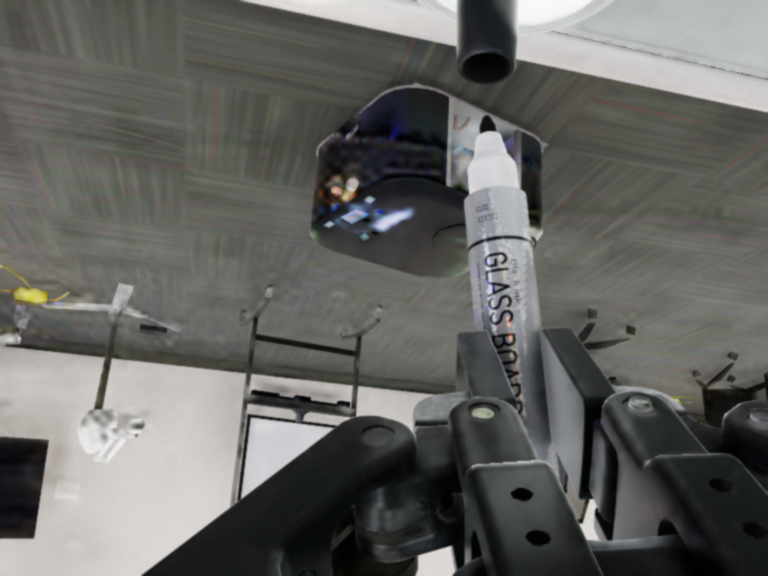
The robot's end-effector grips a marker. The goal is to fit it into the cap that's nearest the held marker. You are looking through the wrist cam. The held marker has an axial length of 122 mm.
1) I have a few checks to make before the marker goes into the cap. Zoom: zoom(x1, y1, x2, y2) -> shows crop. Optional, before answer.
zoom(350, 0, 620, 270)
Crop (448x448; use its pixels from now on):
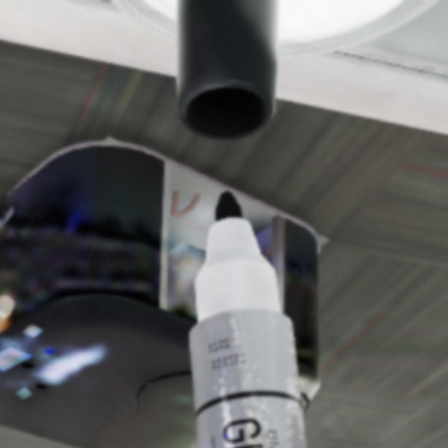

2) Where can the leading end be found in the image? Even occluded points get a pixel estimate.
x=226, y=192

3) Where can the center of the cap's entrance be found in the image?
x=226, y=112

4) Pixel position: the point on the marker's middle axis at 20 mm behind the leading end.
x=237, y=306

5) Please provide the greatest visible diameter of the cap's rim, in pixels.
81

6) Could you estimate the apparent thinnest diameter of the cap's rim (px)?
49

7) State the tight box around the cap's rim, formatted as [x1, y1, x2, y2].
[185, 87, 266, 136]

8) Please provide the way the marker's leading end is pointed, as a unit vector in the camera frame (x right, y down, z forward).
[-0.05, -0.95, 0.32]

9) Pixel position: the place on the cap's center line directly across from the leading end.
x=224, y=209

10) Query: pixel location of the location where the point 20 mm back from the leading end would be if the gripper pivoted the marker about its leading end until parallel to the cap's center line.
x=224, y=305

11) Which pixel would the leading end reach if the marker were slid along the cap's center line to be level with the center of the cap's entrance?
x=227, y=94

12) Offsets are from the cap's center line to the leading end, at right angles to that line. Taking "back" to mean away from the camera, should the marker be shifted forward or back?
back

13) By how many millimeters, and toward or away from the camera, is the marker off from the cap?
4.8 mm toward the camera.

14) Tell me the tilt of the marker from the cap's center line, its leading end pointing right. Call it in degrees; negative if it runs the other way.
-6

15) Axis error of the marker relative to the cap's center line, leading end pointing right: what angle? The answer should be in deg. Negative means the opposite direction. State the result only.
-6

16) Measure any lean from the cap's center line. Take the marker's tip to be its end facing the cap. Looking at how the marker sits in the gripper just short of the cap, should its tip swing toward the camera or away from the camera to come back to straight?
Its tip should swing 2° away from the camera.

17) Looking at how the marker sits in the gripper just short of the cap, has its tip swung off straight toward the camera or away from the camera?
Its tip has swung 2° toward the camera.
